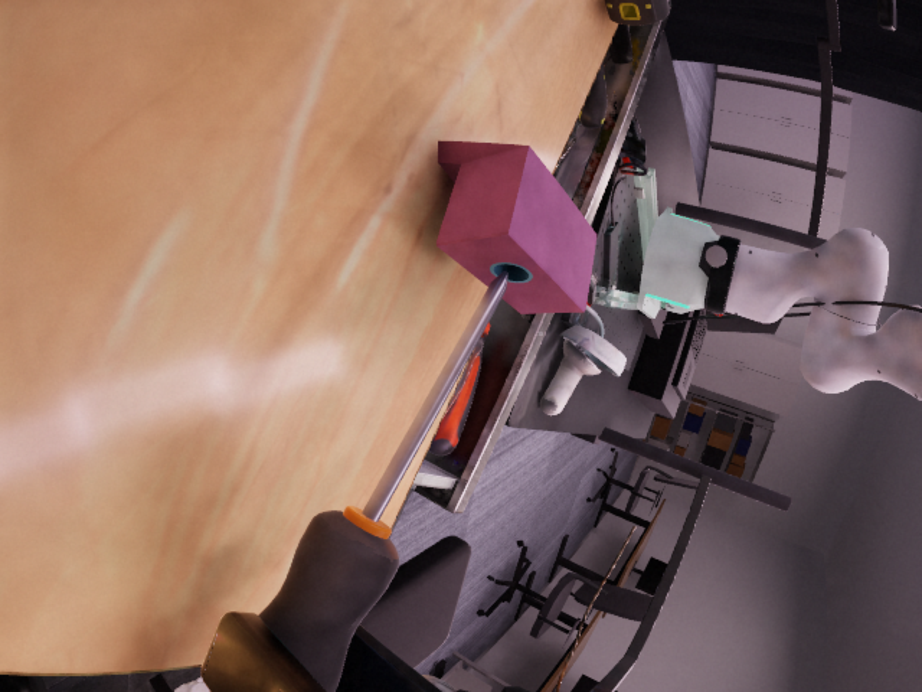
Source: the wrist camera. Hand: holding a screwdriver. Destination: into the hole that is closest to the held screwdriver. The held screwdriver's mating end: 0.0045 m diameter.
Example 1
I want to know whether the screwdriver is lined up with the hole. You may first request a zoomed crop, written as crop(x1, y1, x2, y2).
crop(430, 250, 600, 420)
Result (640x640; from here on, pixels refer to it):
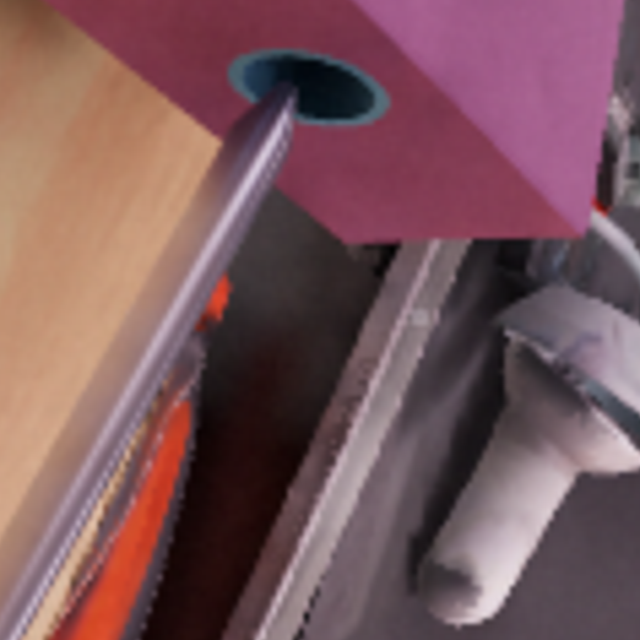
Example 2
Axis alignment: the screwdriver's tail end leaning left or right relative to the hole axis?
left
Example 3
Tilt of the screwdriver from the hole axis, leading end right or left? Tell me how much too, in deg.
15° right
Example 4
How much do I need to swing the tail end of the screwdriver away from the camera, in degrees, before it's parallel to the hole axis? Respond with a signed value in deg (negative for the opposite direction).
1
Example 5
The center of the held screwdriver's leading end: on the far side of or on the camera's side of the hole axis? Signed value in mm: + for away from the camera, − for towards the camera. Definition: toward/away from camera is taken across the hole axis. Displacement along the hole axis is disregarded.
-2.7
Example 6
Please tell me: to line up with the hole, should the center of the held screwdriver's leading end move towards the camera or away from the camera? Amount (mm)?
2.7 mm away
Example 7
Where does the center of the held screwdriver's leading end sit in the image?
(289,88)
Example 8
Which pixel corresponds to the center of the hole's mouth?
(308,89)
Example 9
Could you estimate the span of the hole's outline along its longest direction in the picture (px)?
137
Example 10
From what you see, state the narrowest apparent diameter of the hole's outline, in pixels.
59
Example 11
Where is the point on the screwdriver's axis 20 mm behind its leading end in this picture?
(151,329)
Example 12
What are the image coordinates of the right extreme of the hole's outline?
(374,105)
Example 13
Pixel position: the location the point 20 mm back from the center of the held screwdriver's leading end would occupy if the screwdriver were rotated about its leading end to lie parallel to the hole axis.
(223,358)
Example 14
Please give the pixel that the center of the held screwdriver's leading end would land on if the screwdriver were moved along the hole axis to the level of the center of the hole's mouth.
(293,68)
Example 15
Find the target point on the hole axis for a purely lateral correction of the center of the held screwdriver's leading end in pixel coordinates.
(303,108)
